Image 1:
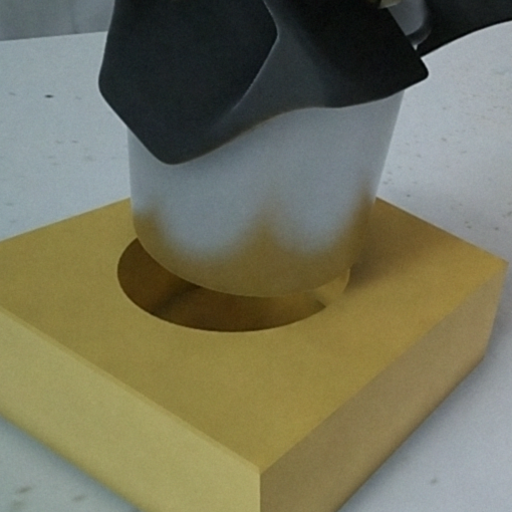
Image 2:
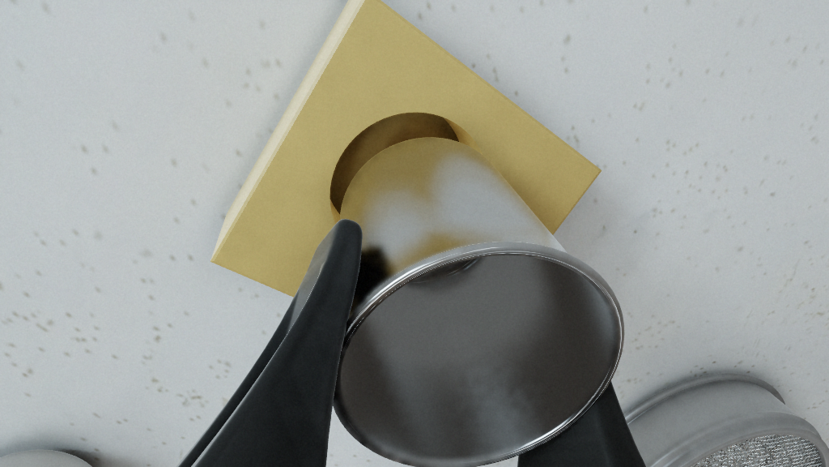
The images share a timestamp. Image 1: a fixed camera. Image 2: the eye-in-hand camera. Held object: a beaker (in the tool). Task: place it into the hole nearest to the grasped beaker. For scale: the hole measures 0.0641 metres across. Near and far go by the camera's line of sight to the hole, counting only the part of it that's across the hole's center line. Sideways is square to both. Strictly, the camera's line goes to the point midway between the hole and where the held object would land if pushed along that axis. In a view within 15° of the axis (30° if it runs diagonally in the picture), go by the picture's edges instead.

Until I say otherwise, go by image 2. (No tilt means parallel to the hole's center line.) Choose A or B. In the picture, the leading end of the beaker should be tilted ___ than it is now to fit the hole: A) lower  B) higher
A

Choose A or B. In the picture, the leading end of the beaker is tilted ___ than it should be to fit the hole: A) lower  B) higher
B

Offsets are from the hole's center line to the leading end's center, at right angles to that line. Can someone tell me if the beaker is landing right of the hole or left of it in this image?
It's landing right of it.

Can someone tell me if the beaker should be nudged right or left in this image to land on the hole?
It should be nudged left.

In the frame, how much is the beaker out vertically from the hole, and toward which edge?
3.8 mm, toward the bottom edge

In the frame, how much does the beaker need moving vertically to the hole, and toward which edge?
3.8 mm, toward the top edge

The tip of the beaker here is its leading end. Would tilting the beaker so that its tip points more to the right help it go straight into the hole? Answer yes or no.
no
